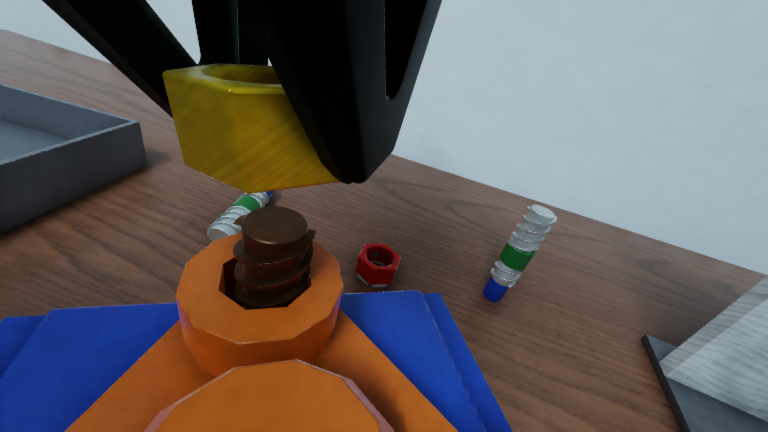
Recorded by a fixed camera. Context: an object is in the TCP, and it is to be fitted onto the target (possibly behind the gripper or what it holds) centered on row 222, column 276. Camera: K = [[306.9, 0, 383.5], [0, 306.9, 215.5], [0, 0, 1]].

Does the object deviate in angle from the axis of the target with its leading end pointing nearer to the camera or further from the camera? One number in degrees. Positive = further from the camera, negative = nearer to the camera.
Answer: -4.7
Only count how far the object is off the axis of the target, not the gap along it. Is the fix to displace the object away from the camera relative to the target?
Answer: Yes
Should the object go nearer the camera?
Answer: No
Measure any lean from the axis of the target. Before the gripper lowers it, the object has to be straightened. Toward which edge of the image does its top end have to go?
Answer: Right
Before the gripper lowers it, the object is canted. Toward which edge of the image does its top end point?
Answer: Left
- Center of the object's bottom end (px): [281, 159]
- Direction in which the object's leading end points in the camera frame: [-0.09, 0.86, 0.50]
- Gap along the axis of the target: 20.4 mm
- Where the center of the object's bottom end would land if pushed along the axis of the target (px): [277, 236]
